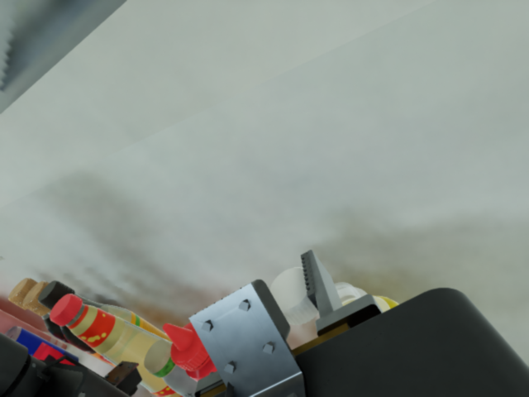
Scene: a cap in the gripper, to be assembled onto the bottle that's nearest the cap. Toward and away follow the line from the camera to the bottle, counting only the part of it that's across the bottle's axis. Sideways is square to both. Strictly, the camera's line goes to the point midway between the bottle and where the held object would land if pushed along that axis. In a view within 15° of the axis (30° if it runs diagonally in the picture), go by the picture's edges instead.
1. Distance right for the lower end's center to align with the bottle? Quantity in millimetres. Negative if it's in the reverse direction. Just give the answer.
17.1
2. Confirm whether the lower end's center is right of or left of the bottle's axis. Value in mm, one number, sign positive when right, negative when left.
-17.1
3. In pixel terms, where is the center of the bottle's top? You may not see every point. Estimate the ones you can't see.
[338, 299]
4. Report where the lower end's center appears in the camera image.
[301, 301]
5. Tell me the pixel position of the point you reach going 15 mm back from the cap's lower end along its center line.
[289, 288]
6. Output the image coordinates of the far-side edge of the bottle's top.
[327, 288]
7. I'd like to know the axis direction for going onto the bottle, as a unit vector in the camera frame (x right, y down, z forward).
[0.53, 0.66, 0.53]
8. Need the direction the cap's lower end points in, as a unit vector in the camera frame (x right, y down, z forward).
[0.54, 0.66, 0.52]
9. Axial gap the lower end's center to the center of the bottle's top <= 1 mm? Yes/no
no
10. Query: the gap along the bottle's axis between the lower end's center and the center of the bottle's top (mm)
20.3 mm
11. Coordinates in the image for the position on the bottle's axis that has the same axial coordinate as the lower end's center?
[323, 282]
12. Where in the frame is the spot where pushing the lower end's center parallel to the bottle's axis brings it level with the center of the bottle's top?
[317, 318]
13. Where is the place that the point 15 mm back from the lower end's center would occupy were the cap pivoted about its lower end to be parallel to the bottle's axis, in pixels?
[289, 288]
